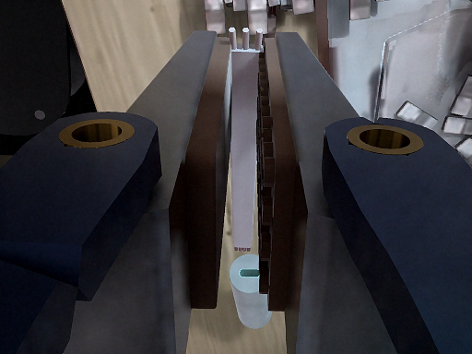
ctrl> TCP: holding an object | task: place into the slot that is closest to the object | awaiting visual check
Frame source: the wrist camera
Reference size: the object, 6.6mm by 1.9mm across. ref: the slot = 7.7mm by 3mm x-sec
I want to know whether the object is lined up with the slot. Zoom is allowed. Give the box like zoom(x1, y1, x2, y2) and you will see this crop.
zoom(200, 190, 310, 300)
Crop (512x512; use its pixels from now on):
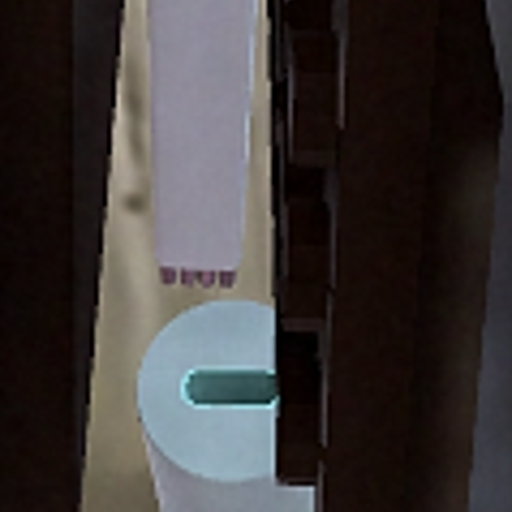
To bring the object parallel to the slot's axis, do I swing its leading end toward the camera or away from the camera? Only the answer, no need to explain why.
Toward
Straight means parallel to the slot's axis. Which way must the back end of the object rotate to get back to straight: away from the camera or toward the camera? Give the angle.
Away from the camera, 3°
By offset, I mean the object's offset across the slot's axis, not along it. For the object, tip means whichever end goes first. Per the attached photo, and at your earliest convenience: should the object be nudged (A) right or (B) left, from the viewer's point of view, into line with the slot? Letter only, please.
A
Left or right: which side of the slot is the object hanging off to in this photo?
left
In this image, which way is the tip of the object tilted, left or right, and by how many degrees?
Left, 3 degrees
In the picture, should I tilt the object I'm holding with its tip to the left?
No
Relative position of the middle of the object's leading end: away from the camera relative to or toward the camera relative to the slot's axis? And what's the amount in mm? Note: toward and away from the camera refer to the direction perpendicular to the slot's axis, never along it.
Away, 2.5 mm
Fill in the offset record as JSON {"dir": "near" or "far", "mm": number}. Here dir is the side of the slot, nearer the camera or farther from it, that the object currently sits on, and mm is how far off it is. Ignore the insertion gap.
{"dir": "far", "mm": 2.5}
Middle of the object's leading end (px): [197, 279]
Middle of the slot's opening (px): [231, 388]
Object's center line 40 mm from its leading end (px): [200, 61]
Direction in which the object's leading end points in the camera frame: [0.01, 0.47, 0.88]
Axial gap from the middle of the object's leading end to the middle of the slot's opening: 18.0 mm
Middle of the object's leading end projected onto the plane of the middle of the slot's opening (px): [210, 362]
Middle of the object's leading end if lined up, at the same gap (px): [220, 306]
